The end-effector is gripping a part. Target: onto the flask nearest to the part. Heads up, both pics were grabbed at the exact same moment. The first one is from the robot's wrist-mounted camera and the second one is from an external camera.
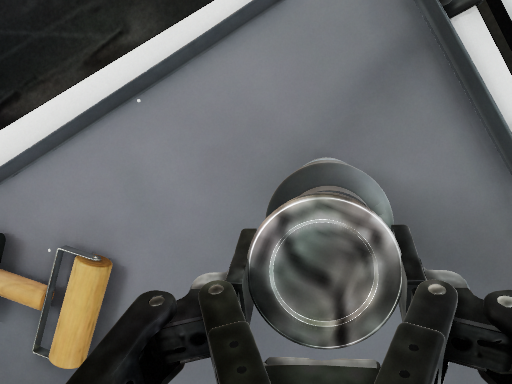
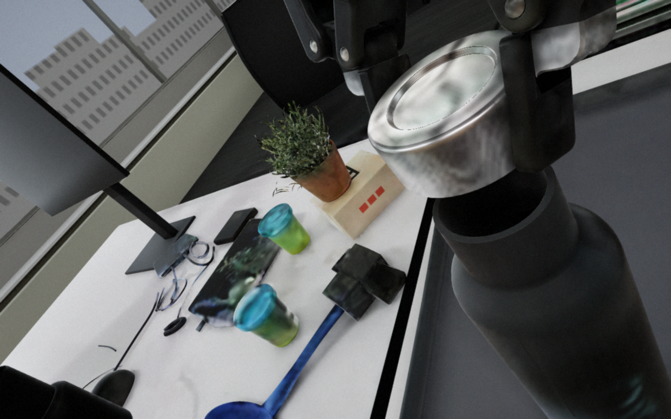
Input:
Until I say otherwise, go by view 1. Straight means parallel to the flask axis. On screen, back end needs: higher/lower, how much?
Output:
Lower, 3°
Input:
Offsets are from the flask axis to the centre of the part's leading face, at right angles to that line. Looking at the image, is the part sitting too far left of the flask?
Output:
Yes
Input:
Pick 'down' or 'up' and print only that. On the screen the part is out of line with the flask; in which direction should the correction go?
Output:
up
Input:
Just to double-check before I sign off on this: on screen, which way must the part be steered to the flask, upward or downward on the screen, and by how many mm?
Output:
Upward, 2.3 mm
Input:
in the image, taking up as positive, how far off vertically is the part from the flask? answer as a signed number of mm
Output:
-2.3 mm
